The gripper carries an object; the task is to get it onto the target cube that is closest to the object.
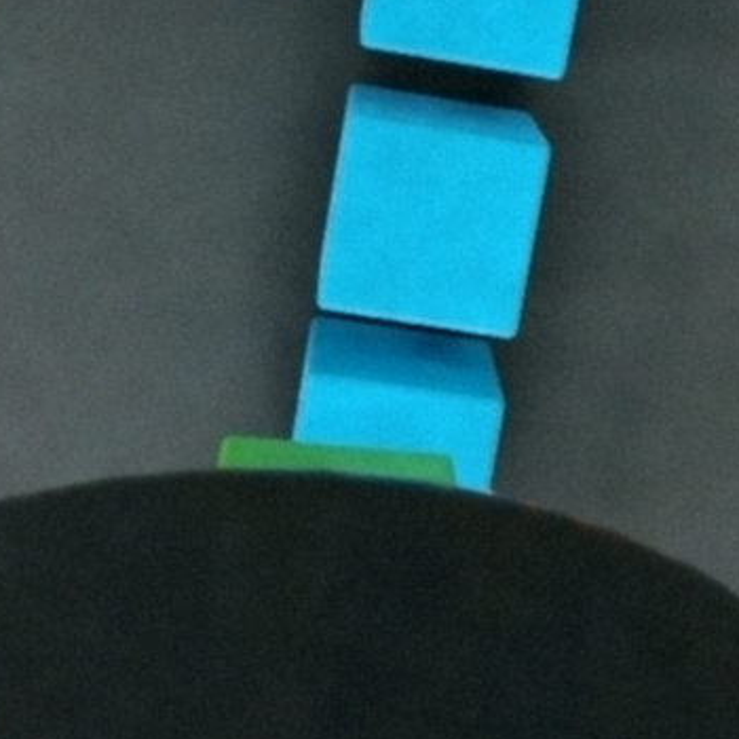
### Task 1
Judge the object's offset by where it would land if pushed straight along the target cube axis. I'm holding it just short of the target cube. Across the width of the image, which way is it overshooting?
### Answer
To the left.
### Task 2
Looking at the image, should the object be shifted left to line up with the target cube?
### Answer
No
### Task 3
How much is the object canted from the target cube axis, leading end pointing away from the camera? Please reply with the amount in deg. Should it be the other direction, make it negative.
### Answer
1.0
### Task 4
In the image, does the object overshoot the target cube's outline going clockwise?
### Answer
No.
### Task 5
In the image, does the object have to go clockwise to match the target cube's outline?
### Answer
Yes.
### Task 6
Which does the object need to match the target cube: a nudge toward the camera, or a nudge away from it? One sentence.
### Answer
It needs a nudge away from the camera.
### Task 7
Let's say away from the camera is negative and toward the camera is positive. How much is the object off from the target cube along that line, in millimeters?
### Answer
+2.6 mm
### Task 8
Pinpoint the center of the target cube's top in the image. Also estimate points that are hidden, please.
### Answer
x=390, y=480
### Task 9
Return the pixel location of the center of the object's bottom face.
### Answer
x=328, y=551
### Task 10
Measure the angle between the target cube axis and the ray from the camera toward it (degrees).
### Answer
22.0°
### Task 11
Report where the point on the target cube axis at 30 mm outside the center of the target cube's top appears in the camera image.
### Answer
x=394, y=567
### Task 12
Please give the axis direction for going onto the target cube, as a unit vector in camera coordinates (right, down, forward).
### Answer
[-0.05, -0.15, 0.99]
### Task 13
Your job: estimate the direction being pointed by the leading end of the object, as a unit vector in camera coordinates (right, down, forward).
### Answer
[-0.05, -0.13, 0.99]
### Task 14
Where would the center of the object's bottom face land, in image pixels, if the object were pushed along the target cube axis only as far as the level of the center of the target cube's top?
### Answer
x=332, y=464
